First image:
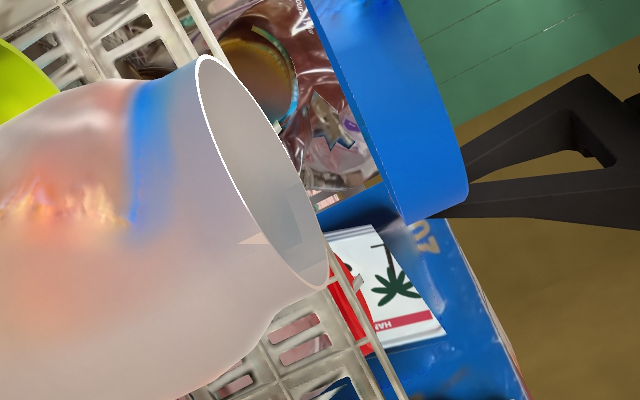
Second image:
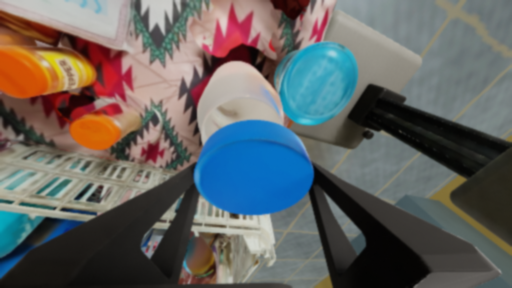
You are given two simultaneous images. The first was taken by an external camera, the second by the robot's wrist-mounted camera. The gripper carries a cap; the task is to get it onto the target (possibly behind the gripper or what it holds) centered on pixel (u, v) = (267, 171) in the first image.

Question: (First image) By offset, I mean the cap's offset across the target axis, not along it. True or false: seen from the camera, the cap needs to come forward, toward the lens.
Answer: True

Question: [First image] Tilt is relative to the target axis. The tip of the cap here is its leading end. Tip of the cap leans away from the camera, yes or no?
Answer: No

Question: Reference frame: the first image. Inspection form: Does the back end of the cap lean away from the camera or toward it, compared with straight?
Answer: The back end leans 7° away from the camera.
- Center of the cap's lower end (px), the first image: x=348, y=96
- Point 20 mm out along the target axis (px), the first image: x=331, y=138
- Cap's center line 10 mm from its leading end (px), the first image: x=381, y=81
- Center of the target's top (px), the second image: x=244, y=138
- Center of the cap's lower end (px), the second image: x=253, y=165
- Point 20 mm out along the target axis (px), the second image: x=245, y=151
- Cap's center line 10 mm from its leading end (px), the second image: x=254, y=176
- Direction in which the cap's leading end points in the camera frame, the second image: [-0.02, -0.61, 0.79]
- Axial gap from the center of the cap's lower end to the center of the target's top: 29 mm
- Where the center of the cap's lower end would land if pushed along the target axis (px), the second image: x=250, y=144
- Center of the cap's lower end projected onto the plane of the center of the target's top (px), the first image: x=257, y=144

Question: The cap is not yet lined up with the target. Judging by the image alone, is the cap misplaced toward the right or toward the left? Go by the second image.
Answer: Toward the right

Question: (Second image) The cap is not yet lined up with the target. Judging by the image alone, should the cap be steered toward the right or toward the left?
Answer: Toward the left
